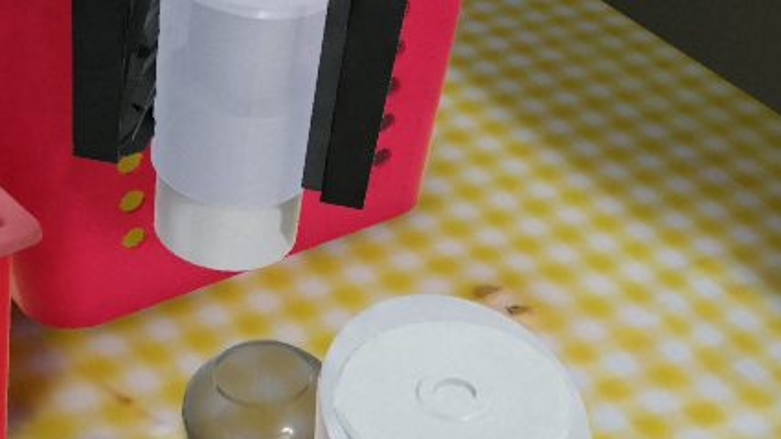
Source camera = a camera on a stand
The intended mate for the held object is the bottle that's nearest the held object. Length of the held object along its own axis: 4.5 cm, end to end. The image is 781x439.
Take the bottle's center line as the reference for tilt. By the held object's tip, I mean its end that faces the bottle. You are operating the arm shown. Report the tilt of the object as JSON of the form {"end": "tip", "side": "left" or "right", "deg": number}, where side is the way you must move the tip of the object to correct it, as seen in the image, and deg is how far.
{"end": "tip", "side": "right", "deg": 7}
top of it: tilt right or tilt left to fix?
left
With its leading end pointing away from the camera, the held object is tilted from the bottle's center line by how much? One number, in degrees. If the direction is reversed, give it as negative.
3
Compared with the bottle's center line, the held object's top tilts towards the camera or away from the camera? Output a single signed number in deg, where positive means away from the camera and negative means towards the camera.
-3
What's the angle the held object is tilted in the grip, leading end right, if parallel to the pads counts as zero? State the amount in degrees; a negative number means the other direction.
-1
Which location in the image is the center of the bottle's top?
(262,370)
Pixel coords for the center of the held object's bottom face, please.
(226,226)
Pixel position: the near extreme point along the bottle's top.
(264,403)
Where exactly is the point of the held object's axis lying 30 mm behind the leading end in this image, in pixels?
(242,64)
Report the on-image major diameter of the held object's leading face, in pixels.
142 px
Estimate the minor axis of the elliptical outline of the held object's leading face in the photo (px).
83 px
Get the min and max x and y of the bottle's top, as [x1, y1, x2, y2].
[213, 339, 311, 403]
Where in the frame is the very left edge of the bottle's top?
(212,372)
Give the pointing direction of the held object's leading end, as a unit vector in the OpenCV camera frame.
[-0.20, 0.74, 0.64]
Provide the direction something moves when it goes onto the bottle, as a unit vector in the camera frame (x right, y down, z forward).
[-0.08, 0.78, 0.62]
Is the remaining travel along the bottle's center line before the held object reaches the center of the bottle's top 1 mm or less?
no
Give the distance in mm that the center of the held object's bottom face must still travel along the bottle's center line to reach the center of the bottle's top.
32 mm
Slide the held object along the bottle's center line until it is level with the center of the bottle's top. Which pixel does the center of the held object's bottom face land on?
(232,373)
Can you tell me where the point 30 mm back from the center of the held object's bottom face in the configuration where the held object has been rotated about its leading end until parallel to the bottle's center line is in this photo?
(218,58)
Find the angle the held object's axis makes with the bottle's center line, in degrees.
7°
